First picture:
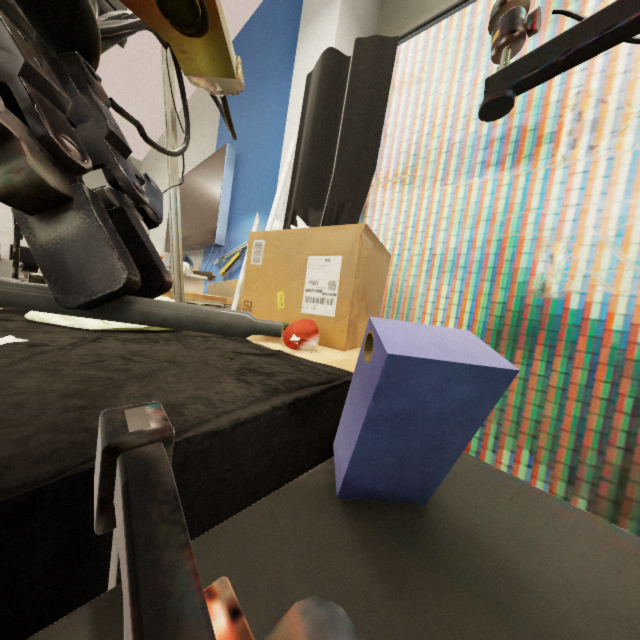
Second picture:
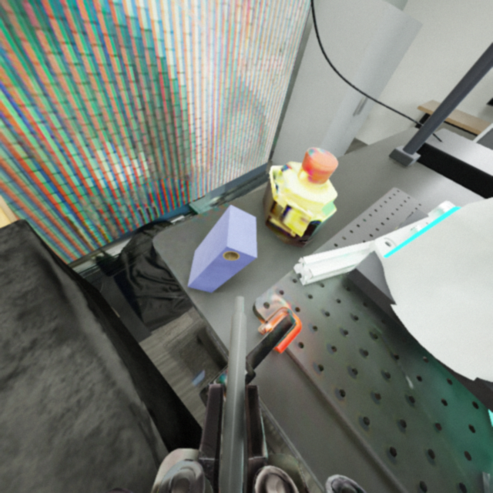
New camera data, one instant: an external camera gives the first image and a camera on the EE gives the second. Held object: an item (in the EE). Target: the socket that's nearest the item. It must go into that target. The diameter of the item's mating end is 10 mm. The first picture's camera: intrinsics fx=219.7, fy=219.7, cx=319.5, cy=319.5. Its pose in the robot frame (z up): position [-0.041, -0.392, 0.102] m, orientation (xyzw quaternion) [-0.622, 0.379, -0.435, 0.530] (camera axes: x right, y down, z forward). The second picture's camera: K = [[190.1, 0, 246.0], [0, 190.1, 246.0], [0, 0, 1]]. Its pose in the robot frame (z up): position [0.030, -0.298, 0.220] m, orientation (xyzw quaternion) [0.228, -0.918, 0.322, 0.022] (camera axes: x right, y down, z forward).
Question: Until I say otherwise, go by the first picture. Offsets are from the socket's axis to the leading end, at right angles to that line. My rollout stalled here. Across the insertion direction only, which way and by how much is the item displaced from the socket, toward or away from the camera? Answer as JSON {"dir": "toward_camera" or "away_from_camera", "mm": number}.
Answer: {"dir": "toward_camera", "mm": 8}
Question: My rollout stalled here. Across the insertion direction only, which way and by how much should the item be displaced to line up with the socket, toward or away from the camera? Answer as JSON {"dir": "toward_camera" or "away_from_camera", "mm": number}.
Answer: {"dir": "away_from_camera", "mm": 8}
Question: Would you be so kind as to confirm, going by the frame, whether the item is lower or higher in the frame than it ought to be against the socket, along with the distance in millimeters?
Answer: Higher, 2 mm
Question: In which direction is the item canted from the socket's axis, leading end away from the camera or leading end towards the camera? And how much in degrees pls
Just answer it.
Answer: 0.9° towards
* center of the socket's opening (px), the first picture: (368, 346)
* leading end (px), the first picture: (282, 330)
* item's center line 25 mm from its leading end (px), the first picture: (215, 320)
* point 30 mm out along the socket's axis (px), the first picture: (298, 337)
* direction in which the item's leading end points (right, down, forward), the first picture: [0.99, 0.14, 0.06]
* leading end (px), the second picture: (239, 297)
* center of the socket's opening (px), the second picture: (231, 256)
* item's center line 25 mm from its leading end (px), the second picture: (238, 336)
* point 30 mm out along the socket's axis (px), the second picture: (228, 290)
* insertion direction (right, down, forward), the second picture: [0.01, -0.80, 0.59]
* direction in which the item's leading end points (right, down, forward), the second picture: [0.03, -0.80, 0.60]
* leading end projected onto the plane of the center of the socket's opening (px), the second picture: (241, 255)
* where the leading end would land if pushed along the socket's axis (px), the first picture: (375, 342)
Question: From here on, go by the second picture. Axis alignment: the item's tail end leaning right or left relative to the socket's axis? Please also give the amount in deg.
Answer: 1.0° left
